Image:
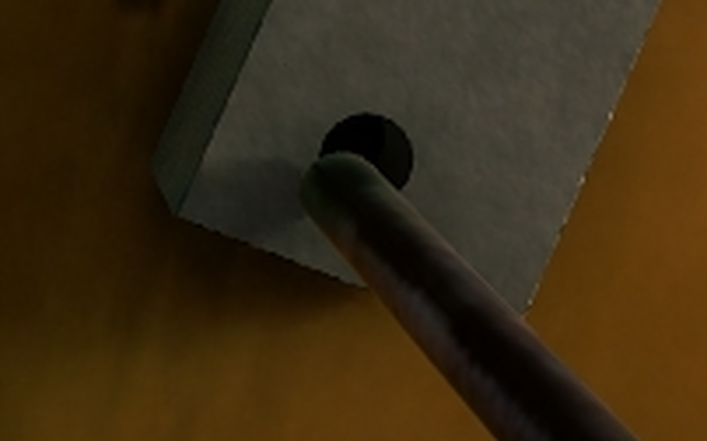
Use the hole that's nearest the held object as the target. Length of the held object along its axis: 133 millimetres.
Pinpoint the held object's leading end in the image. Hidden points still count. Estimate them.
(332, 183)

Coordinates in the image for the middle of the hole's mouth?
(366, 159)

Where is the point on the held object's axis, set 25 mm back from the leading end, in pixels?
(412, 272)

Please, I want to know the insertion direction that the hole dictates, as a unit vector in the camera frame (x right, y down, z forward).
[-0.26, -0.08, 0.96]

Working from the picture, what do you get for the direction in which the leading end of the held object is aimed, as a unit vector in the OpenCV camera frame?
[-0.39, -0.26, 0.88]

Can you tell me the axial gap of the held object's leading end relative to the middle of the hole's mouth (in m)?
0.004

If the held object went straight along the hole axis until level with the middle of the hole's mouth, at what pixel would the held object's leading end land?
(326, 176)

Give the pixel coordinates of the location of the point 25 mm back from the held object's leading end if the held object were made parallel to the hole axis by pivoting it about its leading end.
(377, 231)

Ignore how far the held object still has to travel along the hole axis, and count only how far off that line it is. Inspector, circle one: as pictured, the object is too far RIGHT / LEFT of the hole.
Left

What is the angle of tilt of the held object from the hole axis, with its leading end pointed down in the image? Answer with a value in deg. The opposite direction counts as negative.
-10

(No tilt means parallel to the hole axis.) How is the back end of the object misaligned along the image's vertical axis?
Tilted down

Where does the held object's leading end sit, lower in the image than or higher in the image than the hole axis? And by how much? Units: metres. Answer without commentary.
0.002 m lower

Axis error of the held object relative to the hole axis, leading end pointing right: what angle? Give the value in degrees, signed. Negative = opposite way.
-8

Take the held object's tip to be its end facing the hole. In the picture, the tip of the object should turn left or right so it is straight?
right
